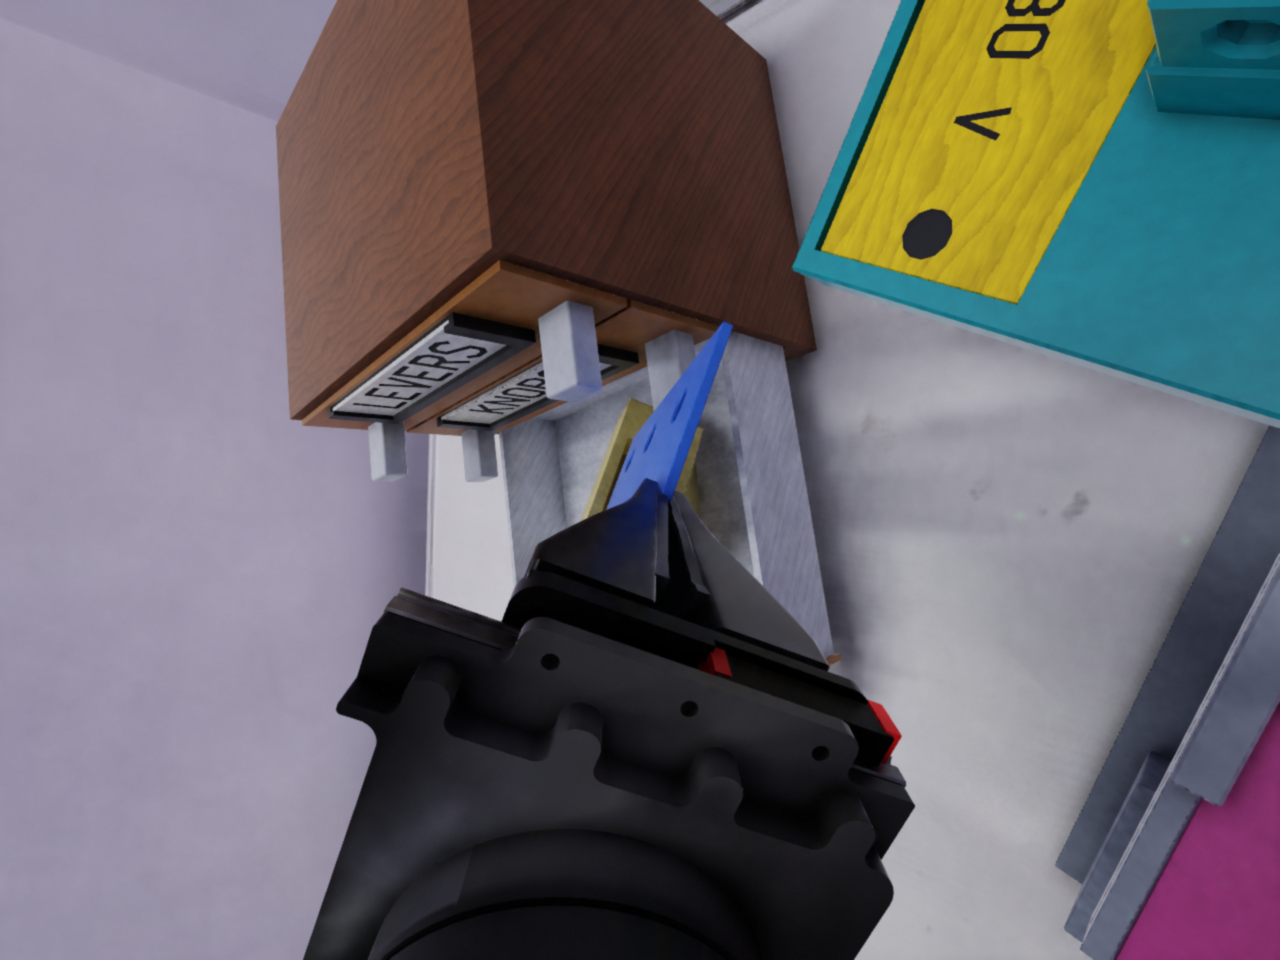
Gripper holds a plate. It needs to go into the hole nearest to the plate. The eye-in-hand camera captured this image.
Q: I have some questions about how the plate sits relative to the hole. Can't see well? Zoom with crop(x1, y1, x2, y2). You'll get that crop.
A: crop(460, 260, 890, 690)
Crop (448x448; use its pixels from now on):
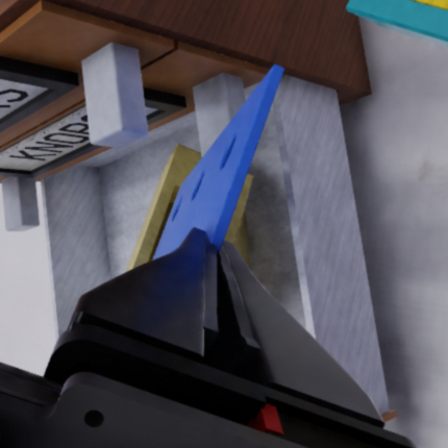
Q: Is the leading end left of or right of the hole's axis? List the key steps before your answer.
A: Leading end at (164,237), hole at (165,238)
Gap along the axis ≈ 8.3 mm
Pushed straight in, it lands at (159,243)
Its miss has a component of 6.0 px left
Scale that way ≈ 2.03 px/mm
Offset = 6.0 / 2.03 = 3.0 mm
Final answer: left
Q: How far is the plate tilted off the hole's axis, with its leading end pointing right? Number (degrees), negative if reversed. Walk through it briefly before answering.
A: Leading end at (164,237)
50 mm back along its center line: (183,218)
If it were straight, that would be at (196,194)
The difference has a component of 11.6 px left
At about 2.44 px/mm, that's 11.6 / 2.44 = 4.8 mm
Its back end leans asin(4.8 / 50) = 6° that way, so its leading end points right
Final answer: 6
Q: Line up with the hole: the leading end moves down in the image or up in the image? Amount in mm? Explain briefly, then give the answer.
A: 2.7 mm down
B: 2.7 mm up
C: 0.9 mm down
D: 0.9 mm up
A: Leading end at (164,237), hole at (165,238)
Gap along the axis ≈ 8.3 mm
Pushed straight in, it lands at (159,243)
Its miss has a component of 5.3 px down in the image
Scale that way ≈ 1.95 px/mm
Offset = 5.3 / 1.95 = 2.7 mm
Final answer: B
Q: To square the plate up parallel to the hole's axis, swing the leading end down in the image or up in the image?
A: down
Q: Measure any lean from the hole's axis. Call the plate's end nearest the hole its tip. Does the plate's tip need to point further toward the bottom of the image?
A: Yes
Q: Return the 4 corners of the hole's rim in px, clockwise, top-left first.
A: (175,184), (191,191), (155,297), (137,290)
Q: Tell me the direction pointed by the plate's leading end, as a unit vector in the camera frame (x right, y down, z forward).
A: [-0.19, 0.16, 0.97]
